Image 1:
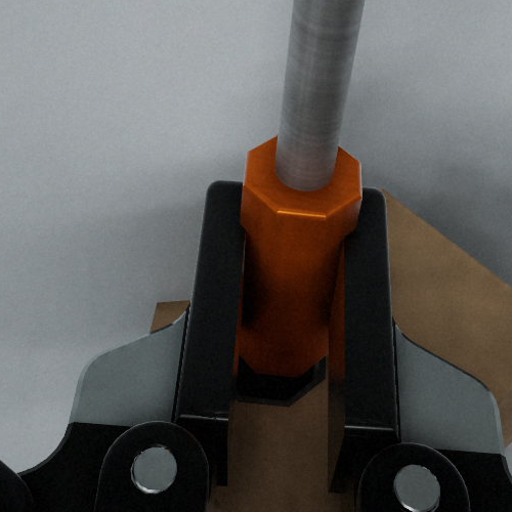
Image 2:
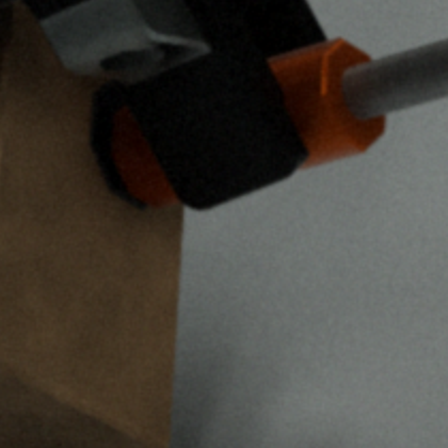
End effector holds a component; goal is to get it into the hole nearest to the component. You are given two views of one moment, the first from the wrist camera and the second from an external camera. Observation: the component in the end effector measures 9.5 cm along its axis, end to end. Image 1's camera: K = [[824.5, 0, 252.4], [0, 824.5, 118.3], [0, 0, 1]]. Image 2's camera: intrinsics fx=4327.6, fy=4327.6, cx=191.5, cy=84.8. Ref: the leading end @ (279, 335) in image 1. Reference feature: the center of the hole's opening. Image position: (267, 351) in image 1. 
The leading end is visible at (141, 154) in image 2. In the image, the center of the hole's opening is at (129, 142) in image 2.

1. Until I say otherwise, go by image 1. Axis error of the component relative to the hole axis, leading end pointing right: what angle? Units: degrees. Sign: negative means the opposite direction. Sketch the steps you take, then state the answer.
Leading end at (279, 335)
50 mm back along its center line: (312, 114)
If it were straight, that would be at (309, 105)
The difference has a component of 3.4 px right
At about 7.84 px/mm, that's 3.4 / 7.84 = 0.4 mm
Its tail end leans asin(0.4 / 50) = 0° that way
Final answer: 0
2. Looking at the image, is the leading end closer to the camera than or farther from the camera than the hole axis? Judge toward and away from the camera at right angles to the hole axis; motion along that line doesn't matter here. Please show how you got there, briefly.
Image 1: leading end at (279, 335), hole at (267, 351)
Image 2: leading end at (141, 154), hole at (129, 142)
Let g be the gap along the axis, d the offset away from image 1's camera, and s the offset to the right in image 1
s ≈ 1.6 mm
In image 1 it looks 2.8 mm out along the axis: 0.56 g + 0.83 d - 0.01 s = 2.8
In image 2 it looks 1.2 mm out along the axis: 0.82 g + 0.13 d - 0.55 s = 1.2
Solving: g = 2.2 mm, d = 1.9 mm
Final answer: Farther
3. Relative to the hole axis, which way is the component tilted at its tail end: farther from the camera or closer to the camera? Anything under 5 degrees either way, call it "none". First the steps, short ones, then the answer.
Leading end at (279, 335)
50 mm back along its center line: (312, 114)
If it were straight, that would be at (309, 105)
The difference has a component of 8.6 px closer to the camera
At about 4.93 px/mm, that's 8.6 / 4.93 = 1.7 mm
Its tail end leans asin(1.7 / 50) = 2° that way, so its leading end points farther from the camera
Final answer: none
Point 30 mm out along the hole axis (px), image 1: (281, 231)
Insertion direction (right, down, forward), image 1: [-0.06, 0.76, 0.64]
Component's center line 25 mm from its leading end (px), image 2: (274, 116)
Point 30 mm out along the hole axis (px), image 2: (293, 102)
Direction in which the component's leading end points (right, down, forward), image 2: [-0.79, 0.23, 0.57]
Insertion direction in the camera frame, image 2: [-0.81, 0.20, 0.55]
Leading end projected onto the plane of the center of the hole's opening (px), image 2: (129, 157)
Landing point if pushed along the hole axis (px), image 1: (278, 343)
